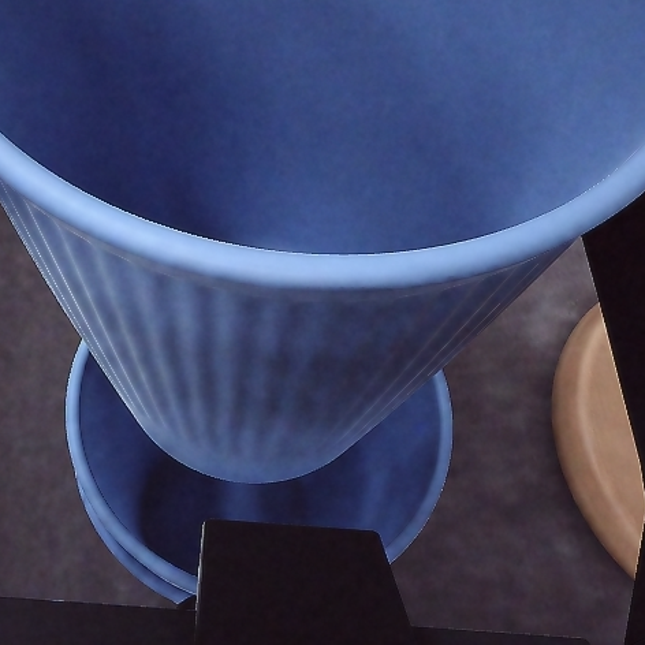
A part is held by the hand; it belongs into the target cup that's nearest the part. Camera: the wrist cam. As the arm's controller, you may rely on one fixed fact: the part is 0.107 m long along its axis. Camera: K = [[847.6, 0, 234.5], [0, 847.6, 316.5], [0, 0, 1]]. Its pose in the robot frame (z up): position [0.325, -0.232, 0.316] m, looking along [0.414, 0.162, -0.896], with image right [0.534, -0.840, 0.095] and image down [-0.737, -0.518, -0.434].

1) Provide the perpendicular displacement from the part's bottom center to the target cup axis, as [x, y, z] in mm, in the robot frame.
[-5.7, -7.0, 0.0]
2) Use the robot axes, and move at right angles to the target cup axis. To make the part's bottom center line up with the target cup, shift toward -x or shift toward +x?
-x
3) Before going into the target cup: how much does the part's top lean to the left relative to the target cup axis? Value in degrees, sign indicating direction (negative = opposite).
3.4
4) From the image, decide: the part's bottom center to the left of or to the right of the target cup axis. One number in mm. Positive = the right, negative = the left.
-5.3
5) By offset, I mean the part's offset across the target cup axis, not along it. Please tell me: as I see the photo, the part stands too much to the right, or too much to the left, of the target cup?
Too much to the left
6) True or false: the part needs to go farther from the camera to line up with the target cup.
False
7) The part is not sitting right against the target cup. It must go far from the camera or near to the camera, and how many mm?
Near to the camera, by 7.3 mm.
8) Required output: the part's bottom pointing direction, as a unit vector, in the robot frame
[0.02, -0.05, -1.00]
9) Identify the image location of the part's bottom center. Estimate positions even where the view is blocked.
(252,355)
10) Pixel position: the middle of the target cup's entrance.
(263,401)
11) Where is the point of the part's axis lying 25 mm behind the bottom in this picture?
(259,301)
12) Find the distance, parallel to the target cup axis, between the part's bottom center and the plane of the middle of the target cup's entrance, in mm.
4.4 mm
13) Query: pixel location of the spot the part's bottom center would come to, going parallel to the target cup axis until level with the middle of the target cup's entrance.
(249,363)
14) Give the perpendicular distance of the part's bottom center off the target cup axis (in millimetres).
9.0
